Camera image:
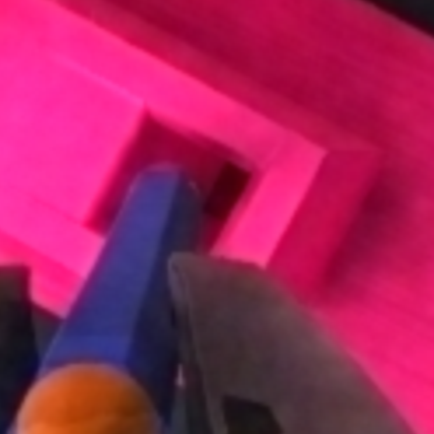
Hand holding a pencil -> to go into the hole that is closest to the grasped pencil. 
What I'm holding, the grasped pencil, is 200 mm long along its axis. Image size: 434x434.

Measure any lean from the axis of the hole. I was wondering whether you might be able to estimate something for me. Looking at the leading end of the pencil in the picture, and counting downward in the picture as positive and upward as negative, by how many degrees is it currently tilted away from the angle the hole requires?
-4°
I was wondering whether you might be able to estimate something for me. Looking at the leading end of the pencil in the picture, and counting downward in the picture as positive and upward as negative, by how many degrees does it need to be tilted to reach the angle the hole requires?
+4°
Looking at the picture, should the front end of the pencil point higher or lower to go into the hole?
lower
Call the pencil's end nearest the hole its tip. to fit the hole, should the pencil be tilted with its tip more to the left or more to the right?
right
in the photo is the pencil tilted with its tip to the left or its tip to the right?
left
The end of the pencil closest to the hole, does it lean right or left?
It leans left.
